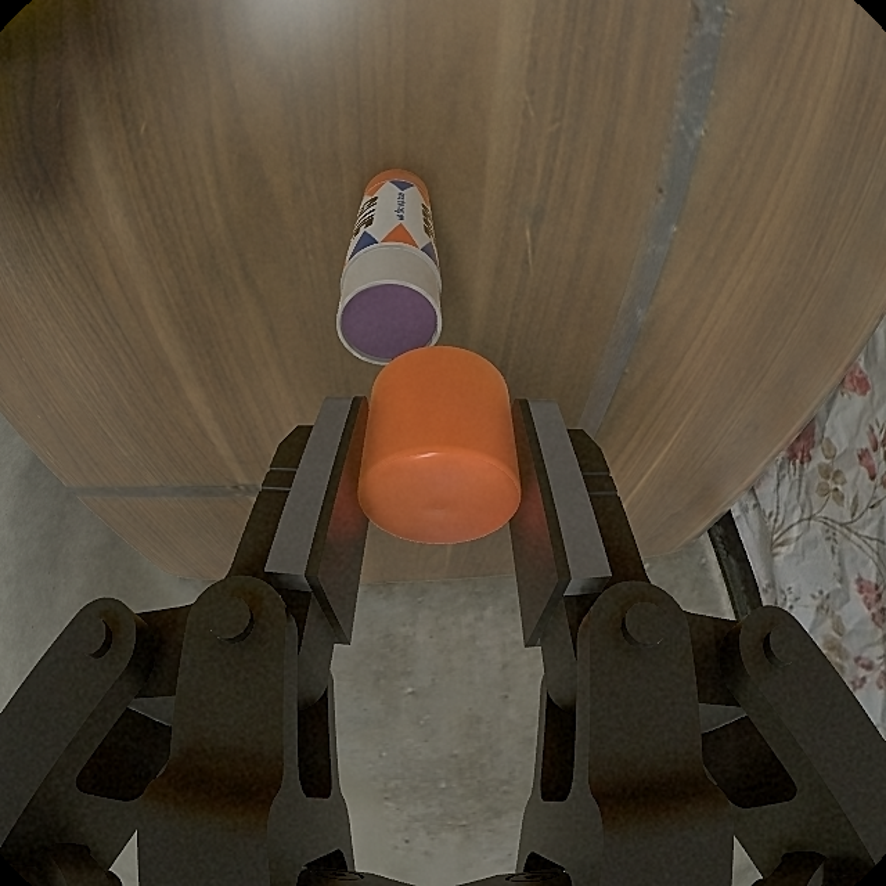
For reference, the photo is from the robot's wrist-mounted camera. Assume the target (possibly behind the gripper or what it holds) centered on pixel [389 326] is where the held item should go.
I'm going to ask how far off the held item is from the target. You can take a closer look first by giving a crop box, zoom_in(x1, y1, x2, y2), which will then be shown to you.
zoom_in(170, 130, 590, 550)
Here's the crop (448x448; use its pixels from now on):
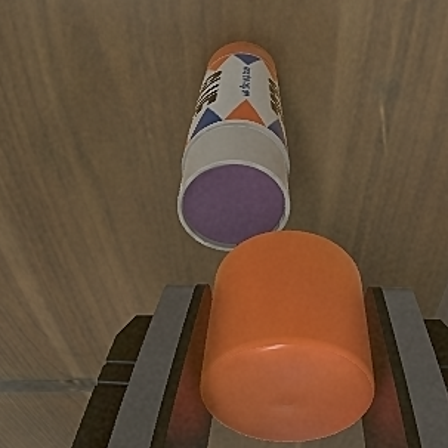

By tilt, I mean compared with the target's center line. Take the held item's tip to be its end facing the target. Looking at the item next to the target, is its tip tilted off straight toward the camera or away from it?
Its tip is tilted off away from the camera.

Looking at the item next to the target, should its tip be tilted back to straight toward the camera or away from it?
Its tip should be tilted back toward the camera.

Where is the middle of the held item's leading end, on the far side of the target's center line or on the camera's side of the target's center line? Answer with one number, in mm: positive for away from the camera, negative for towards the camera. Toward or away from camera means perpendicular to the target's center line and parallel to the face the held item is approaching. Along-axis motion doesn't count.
2.4

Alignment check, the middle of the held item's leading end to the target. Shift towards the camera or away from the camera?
Towards
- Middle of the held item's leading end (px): (288, 290)
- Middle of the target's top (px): (233, 209)
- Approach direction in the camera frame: [-0.07, -0.79, 0.61]
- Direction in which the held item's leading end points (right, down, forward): [0.00, -0.74, 0.68]
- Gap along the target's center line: 23.0 mm
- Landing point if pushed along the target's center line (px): (280, 216)
